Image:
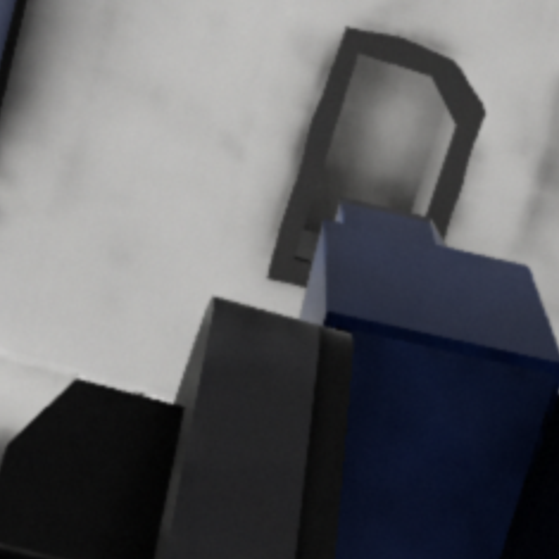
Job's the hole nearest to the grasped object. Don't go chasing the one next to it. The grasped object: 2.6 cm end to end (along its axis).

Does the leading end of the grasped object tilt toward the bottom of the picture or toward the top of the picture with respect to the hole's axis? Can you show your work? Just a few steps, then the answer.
Leading end at (375,339)
20 mm back along its center line: (390,480)
If it were straight, that would be at (390,466)
The difference has a component of 14.0 px toward the bottom of the picture
At about 17.33 px/mm, that's 14.0 / 17.33 = 0.8 mm
Its rear end leans asin(0.8 / 20) = 2° that way, so its leading end points toward the top of the picture
=> up

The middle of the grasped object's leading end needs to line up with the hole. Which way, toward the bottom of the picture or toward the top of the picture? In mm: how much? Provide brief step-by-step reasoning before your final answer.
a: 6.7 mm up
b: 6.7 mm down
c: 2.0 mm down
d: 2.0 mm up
Leading end at (375,339), hole at (380,174)
Gap along the axis ≈ 35.3 mm
Pushed straight in, it lands at (359,198)
Its miss has a component of 23.2 px toward the bottom of the picture
Scale that way ≈ 11.56 px/mm
Offset = 23.2 / 11.56 = 2.0 mm
=> d

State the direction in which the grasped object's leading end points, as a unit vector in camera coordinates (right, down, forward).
[-0.07, -0.35, 0.93]

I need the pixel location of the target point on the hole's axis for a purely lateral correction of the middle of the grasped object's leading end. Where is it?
(403,308)
